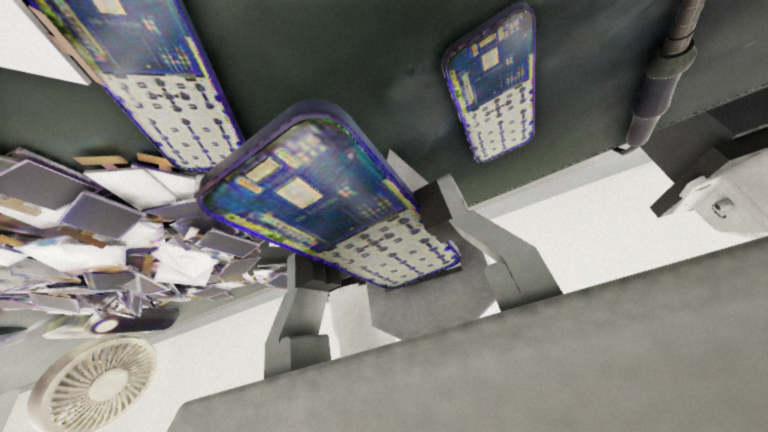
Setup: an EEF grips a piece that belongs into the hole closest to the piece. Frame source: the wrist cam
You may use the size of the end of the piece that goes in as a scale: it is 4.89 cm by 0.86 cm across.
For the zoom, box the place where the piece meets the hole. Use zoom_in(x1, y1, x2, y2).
zoom_in(140, 0, 560, 420)
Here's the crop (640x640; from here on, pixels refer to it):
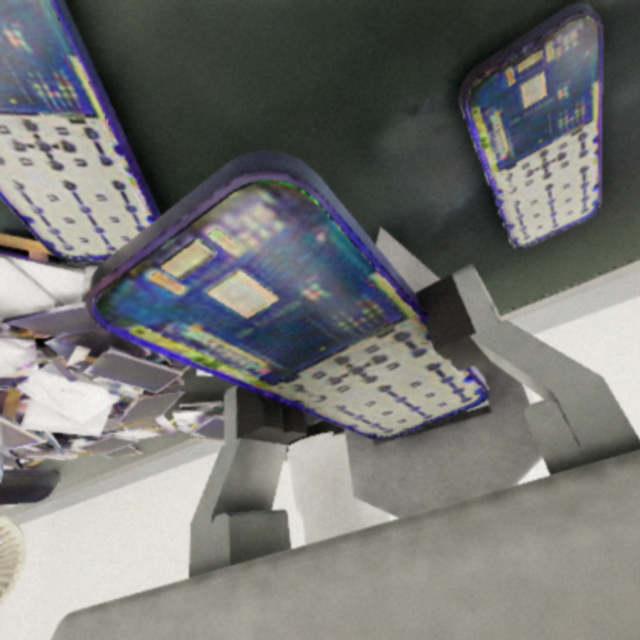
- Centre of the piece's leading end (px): (433, 413)
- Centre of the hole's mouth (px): (426, 418)
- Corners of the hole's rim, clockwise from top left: (370, 423), (483, 387), (491, 412), (374, 446)
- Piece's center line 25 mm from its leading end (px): (405, 394)
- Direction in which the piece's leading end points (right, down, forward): [0.50, 0.43, 0.75]
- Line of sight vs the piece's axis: 26 deg
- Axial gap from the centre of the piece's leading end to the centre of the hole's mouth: 1.8 mm
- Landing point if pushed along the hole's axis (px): (435, 414)
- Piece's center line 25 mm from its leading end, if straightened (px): (407, 401)
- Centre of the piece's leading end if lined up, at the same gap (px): (424, 417)

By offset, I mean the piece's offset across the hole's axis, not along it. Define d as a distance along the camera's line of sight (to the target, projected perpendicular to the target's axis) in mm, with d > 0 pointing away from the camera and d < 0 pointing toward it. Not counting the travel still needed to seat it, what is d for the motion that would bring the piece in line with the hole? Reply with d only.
2.8

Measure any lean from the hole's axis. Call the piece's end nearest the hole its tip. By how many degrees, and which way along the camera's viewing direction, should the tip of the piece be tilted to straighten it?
4° away from the camera

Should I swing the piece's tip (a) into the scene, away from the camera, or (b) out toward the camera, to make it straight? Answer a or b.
a

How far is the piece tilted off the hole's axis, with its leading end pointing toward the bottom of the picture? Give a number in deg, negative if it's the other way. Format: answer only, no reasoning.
4

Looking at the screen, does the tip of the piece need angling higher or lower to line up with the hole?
Higher

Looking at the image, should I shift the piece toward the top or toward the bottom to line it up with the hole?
Shift it toward the bottom of the image.

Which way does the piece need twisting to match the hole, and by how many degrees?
Clockwise, 5°

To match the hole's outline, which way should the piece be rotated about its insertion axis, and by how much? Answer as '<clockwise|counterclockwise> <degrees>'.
clockwise 5
